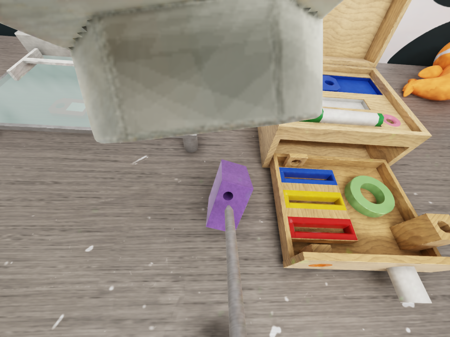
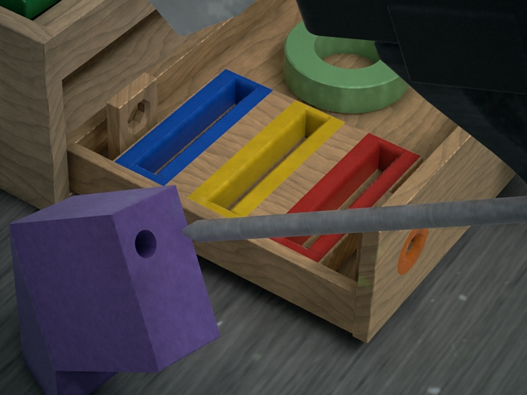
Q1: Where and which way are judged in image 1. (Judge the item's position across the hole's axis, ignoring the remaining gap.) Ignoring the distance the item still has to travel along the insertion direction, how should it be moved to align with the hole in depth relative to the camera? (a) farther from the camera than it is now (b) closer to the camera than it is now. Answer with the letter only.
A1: a
